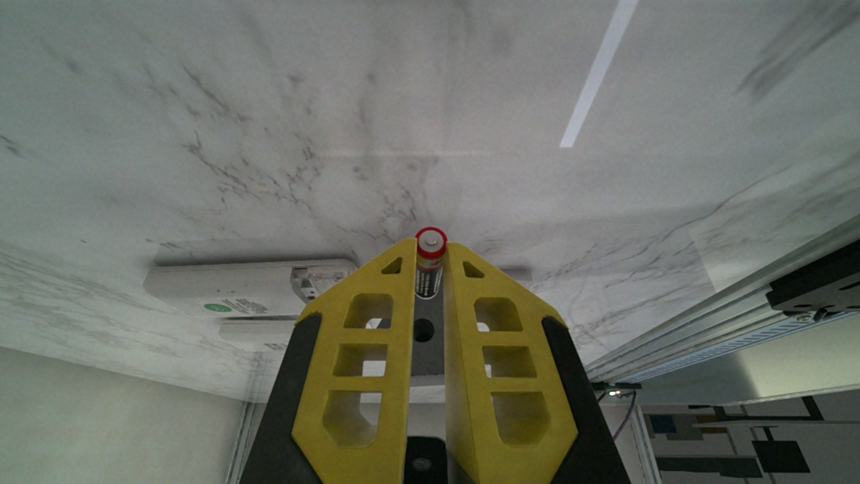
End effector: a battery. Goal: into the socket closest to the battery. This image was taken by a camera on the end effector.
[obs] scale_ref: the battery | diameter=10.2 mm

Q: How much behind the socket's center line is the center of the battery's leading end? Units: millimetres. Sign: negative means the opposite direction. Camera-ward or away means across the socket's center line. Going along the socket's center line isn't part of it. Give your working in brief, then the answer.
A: Leading end at [425, 288], socket at [422, 330]
Gap along the axis ≈ 36.7 mm
Pushed straight in, it lands at [427, 316]
Its miss has a component of 12.7 px away from the viewer
Scale that way ≈ 1.98 px/mm
Offset = 12.7 / 1.98 = 6.4 mm
So: 6.4
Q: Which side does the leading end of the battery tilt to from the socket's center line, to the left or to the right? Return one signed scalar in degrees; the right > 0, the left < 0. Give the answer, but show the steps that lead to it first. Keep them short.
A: Leading end at [425, 288]
30 mm back along its center line: [428, 259]
If it were straight, that would be at [423, 252]
The difference has a component of 5.0 px to the right
At about 3.0 px/mm, that's 5.0 / 3.0 = 1.7 mm
Its rear end leans asin(1.7 / 30) = 3° that way, so its leading end points to the left
So: -3
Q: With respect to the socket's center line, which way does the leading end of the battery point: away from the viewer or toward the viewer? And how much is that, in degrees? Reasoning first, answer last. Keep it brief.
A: Leading end at [425, 288]
30 mm back along its center line: [428, 259]
If it were straight, that would be at [423, 252]
The difference has a component of 6.5 px toward the viewer
At about 2.65 px/mm, that's 6.5 / 2.65 = 2.5 mm
Its rear end leans asin(2.5 / 30) = 5° that way, so its leading end points away from the viewer
So: Away, 5°
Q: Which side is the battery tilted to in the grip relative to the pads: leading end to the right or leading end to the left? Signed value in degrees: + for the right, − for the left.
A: 0
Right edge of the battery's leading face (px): [438, 287]
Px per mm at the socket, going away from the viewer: 2.0
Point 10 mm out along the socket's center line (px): [421, 324]
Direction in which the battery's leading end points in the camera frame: [-0.05, 0.44, 0.90]
